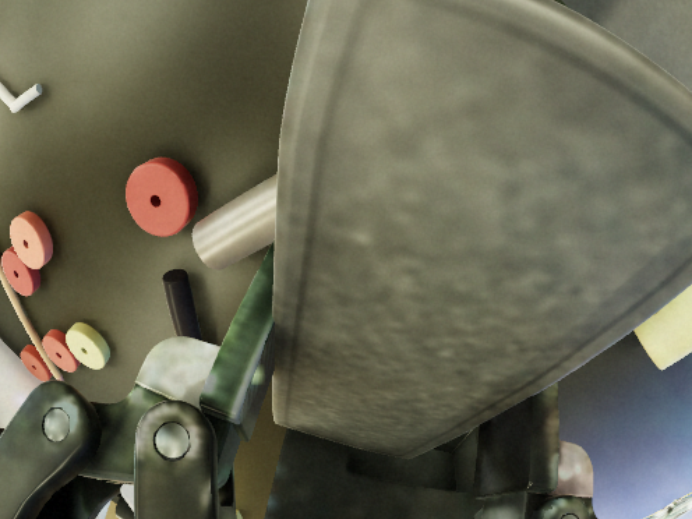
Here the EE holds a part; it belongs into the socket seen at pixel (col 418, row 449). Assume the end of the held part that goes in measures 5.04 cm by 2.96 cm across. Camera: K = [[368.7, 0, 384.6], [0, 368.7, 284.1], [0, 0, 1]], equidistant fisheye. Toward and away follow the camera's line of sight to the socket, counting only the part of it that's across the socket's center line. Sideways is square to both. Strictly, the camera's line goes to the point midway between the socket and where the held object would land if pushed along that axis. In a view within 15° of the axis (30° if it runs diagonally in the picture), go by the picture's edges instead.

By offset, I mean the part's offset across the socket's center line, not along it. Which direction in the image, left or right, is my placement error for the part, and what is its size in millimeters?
Left, 29.5 mm
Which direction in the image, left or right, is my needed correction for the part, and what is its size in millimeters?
Right, 29.5 mm
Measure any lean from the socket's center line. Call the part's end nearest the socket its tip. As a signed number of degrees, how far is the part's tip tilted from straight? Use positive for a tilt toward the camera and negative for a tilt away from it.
-19°
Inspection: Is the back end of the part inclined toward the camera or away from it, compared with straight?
The back end is inclined 19° toward the camera.
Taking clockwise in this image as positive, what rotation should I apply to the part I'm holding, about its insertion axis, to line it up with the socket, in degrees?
-2°
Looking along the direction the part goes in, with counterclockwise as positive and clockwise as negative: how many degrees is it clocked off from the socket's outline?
-2°
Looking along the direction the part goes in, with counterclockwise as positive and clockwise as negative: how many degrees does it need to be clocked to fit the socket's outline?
2°
